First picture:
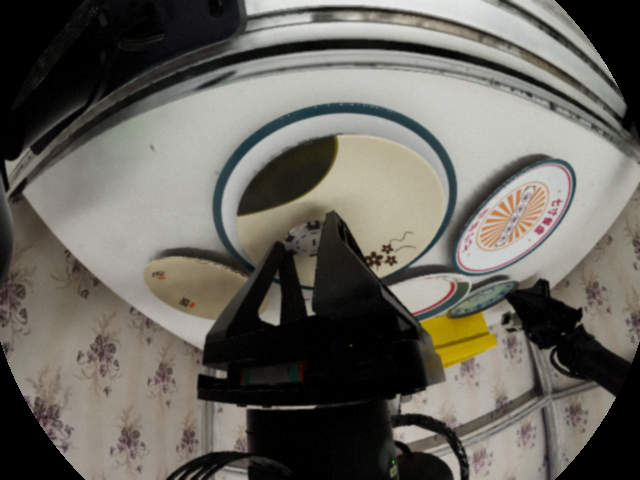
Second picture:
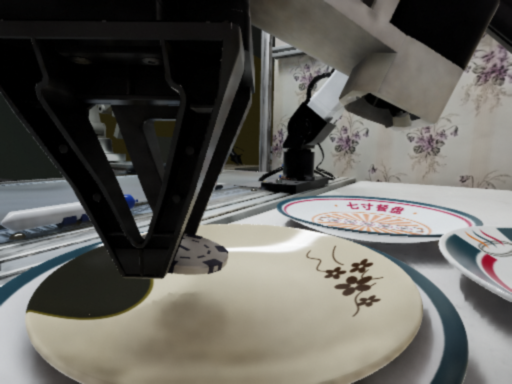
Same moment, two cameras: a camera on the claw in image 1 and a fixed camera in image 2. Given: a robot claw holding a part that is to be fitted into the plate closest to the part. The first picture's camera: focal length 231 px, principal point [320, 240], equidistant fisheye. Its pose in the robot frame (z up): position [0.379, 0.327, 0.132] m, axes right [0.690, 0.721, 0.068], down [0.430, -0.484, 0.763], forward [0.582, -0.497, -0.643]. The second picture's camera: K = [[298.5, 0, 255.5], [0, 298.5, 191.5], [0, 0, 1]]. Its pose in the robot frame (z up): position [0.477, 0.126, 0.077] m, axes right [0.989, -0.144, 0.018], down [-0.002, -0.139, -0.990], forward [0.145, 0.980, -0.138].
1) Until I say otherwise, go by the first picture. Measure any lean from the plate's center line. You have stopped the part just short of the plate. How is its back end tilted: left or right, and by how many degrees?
Right, 6°
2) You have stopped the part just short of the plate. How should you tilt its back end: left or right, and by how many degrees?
Left, 6°
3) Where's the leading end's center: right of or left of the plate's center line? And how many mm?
22.2 mm left
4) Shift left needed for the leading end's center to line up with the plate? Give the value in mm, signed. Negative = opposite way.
-22.2
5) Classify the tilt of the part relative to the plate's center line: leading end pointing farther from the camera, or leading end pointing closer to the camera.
closer
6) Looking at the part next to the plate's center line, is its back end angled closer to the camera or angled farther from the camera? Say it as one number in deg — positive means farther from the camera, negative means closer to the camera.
9
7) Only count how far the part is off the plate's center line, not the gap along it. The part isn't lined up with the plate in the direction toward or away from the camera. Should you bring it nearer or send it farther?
Farther
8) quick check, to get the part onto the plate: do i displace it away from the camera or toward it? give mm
away from the camera, 11.5 mm
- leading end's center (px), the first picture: [313, 238]
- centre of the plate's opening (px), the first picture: [345, 235]
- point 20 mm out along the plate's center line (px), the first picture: [349, 257]
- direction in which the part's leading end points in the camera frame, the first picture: [-0.18, -0.84, 0.51]
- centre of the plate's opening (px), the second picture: [233, 263]
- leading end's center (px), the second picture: [181, 254]
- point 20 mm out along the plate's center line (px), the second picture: [233, 221]
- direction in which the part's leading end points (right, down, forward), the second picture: [-0.20, 0.97, 0.13]
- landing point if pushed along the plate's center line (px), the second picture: [181, 275]
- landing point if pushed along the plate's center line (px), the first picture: [312, 228]
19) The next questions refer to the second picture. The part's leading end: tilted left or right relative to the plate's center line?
left
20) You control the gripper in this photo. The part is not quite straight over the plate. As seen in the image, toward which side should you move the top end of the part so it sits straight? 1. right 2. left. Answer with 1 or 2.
2
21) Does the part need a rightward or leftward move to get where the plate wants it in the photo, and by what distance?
Rightward, 22.7 mm
